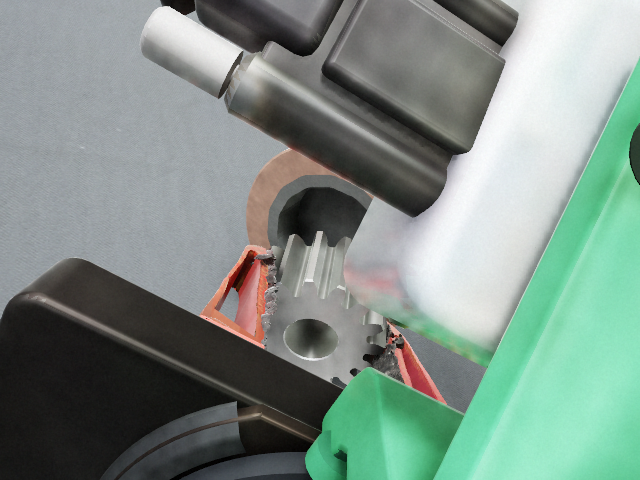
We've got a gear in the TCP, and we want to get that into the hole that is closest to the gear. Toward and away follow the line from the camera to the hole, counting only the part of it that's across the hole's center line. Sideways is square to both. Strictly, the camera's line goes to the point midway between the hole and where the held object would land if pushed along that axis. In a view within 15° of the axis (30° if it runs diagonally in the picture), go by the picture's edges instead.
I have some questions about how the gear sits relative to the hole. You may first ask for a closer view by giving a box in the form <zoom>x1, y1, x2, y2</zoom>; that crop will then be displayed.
<zoom>180, 70, 500, 390</zoom>
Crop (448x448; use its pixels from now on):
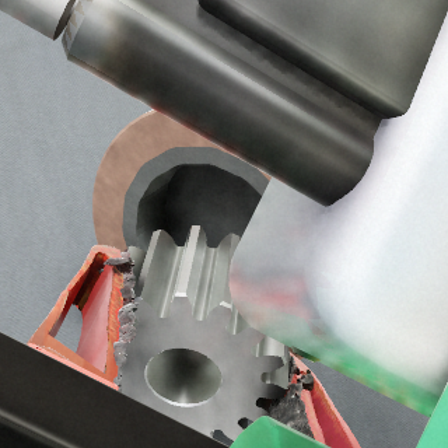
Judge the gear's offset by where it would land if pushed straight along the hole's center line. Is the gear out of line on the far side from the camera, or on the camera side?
On the camera side, 2.5 mm.
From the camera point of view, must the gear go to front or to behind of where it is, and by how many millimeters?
To behind, 2.5 mm
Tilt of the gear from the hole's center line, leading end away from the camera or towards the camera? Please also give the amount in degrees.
10.5° away
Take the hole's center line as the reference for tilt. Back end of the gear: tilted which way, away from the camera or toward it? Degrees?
Toward the camera, 10.5°
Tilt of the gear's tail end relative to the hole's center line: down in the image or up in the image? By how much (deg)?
20.8° down
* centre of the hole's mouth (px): (209, 246)
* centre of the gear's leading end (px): (197, 302)
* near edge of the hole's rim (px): (263, 196)
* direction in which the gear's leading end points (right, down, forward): [0.12, -0.53, 0.84]
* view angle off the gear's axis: 38.1°
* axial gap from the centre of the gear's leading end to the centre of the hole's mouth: 20.2 mm
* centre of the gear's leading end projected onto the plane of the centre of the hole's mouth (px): (236, 265)
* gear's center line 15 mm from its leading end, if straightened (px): (163, 334)
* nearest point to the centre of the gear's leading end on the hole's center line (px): (168, 281)
